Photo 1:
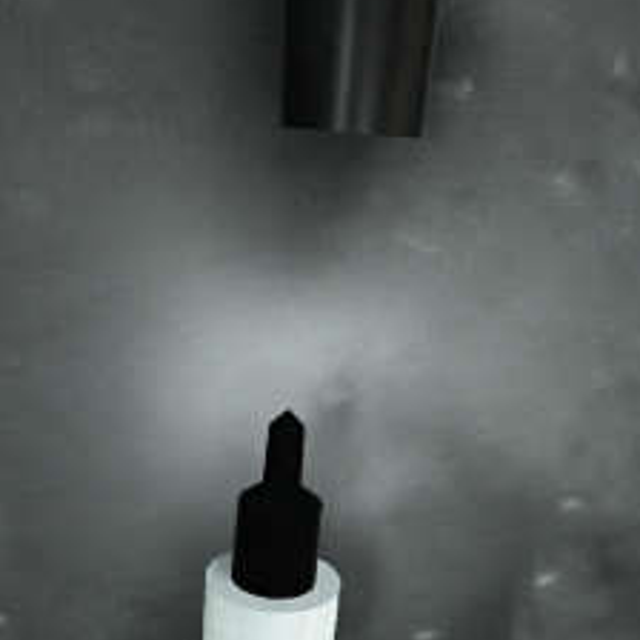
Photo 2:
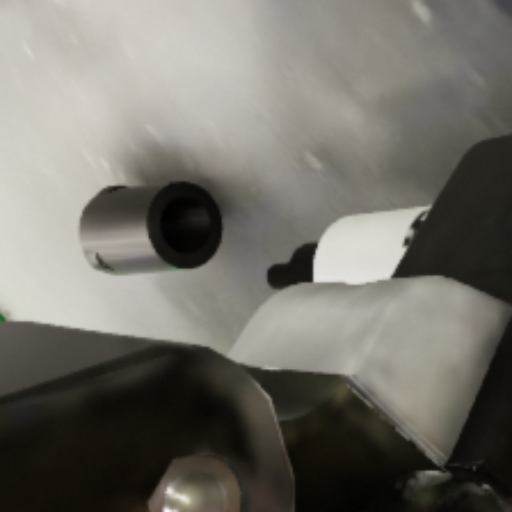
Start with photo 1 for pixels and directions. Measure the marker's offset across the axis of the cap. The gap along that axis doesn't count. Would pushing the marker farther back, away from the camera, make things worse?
No
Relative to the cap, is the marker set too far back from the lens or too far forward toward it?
Too far forward toward the lens, 8.8 mm.
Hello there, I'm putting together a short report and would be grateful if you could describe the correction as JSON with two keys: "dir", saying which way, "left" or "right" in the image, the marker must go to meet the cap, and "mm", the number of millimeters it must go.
{"dir": "right", "mm": 4.3}
